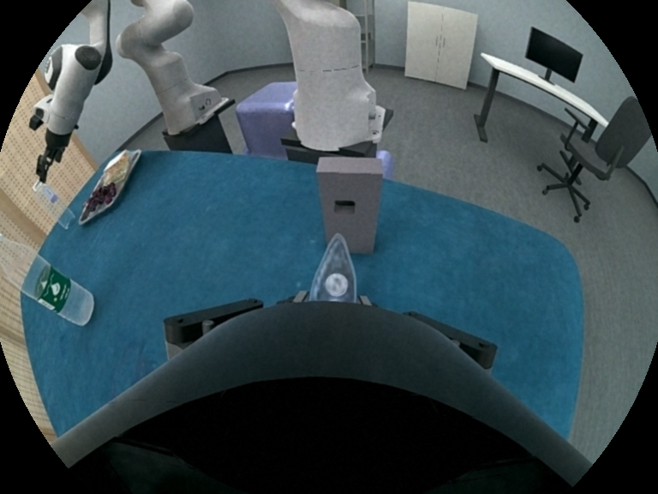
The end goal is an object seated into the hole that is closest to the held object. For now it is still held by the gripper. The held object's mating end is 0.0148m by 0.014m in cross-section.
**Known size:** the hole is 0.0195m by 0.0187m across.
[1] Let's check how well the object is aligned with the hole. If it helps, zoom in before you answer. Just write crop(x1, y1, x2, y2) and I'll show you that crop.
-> crop(280, 190, 420, 330)
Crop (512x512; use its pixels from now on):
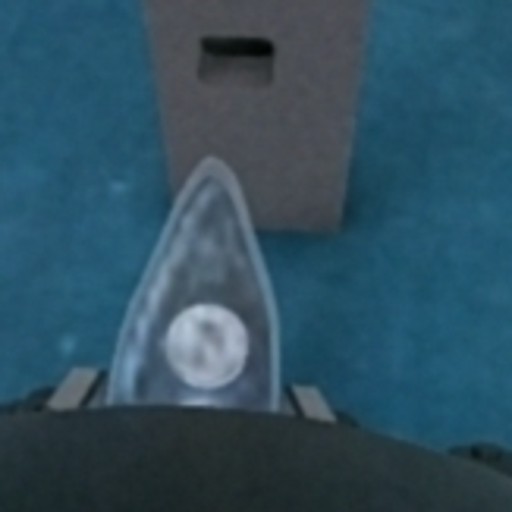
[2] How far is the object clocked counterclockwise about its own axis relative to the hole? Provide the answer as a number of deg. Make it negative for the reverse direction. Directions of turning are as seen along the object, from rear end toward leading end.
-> -6
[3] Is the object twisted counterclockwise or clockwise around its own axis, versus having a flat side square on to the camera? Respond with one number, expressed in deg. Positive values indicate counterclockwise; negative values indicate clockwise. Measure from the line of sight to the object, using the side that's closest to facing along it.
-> -1
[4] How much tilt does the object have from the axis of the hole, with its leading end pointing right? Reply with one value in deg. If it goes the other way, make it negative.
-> -1
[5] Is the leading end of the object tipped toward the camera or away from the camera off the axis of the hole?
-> toward
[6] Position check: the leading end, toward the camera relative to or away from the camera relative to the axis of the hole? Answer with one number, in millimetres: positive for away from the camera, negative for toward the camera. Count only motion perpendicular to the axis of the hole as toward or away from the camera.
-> 2
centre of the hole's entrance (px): (235, 63)
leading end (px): (212, 167)
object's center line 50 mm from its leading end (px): (194, 377)
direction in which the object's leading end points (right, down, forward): [0.09, -0.88, 0.47]
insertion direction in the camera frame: [0.10, -0.84, 0.54]
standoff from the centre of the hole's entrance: 32 mm
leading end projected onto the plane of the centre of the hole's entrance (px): (221, 66)
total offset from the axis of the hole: 4 mm
